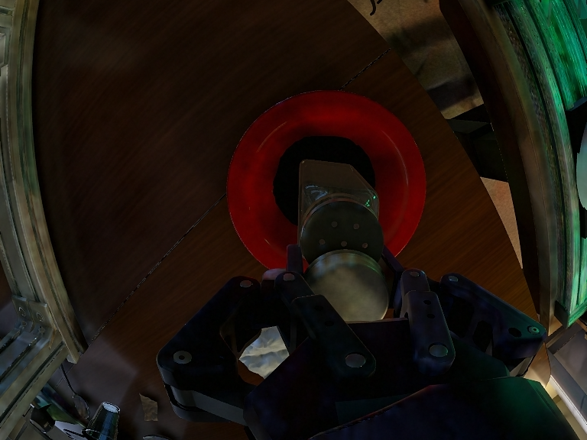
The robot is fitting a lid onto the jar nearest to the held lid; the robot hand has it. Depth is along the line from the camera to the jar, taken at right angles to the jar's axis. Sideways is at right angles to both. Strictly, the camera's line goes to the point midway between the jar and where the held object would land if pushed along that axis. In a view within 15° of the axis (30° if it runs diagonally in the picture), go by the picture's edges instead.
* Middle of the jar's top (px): [343, 244]
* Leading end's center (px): [344, 290]
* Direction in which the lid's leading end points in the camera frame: [-0.02, -0.31, 0.95]
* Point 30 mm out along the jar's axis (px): [355, 275]
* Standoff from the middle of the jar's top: 1.3 mm
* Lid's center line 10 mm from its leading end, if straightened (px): [347, 301]
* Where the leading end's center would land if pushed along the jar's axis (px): [343, 289]
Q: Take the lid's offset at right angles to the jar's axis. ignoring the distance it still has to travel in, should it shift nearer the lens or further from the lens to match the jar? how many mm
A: nearer the lens, 24.5 mm
